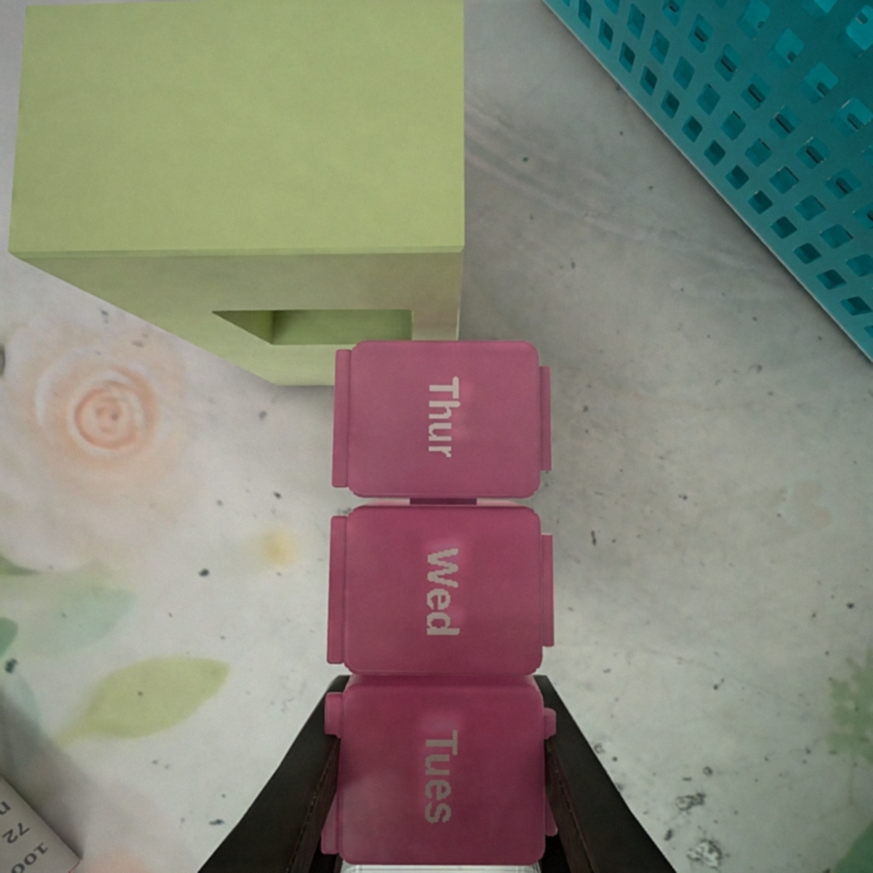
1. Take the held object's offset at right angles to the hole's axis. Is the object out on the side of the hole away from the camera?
No
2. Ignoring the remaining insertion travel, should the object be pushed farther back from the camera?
Yes.
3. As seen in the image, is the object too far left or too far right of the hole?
Too far right
